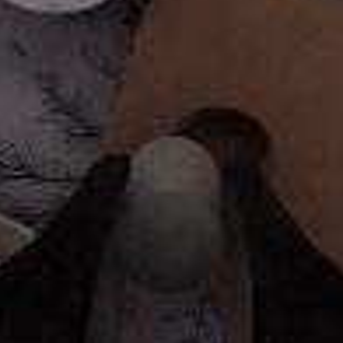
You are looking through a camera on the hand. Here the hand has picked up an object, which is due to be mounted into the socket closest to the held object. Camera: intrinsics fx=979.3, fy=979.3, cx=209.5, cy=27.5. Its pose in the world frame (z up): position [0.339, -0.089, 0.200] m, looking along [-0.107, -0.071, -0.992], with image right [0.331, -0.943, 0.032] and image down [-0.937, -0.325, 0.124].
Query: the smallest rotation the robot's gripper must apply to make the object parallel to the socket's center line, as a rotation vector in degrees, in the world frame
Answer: [1, 0, 0]
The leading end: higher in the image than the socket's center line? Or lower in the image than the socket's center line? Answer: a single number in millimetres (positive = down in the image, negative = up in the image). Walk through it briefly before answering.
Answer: Leading end at (172, 181), socket at (219, 161)
Gap along the axis ≈ 20.0 mm
Pushed straight in, it lands at (173, 150)
Its miss has a component of 12.0 px up in the image
Scale that way ≈ 5.39 px/mm
Offset = 12.0 / 5.39 = 2.2 mm
So: -2.2
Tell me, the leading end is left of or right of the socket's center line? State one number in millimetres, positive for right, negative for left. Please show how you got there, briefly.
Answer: Leading end at (172, 181), socket at (219, 161)
Gap along the axis ≈ 20.0 mm
Pushed straight in, it lands at (173, 150)
Its miss has a component of 45.8 px left
Scale that way ≈ 5.53 px/mm
Offset = 45.8 / 5.53 = 8.3 mm
So: -8.3
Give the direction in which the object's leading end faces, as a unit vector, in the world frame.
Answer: [0.00, -0.01, -1.00]
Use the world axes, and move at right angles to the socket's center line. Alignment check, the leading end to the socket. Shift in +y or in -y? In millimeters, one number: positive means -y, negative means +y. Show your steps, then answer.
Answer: Move right ≈ 8.3 mm, along [0.33, -0.94, 0.00]
Move down in the image ≈ 2.2 mm, along [-0.94, -0.33, 0.00]
y: 8.3 × -0.94 + 2.2 × -0.33 = -8.5 mm
So: 8.5
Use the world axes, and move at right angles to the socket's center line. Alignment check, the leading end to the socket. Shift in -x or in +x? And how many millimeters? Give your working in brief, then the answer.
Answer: Move right ≈ 8.3 mm, along [0.33, -0.94, 0.00]
Move down in the image ≈ 2.2 mm, along [-0.94, -0.33, 0.00]
x: 8.3 × 0.33 + 2.2 × -0.94 = 0.7 mm
So: +x, 0.7 mm
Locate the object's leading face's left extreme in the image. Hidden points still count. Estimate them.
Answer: (126, 181)
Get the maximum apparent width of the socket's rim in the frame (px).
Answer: 112 px
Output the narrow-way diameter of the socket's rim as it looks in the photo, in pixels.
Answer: 109 px
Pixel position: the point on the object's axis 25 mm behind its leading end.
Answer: (169, 232)
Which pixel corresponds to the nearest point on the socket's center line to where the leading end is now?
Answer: (224, 194)
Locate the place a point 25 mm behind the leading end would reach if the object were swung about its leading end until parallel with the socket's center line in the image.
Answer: (171, 232)
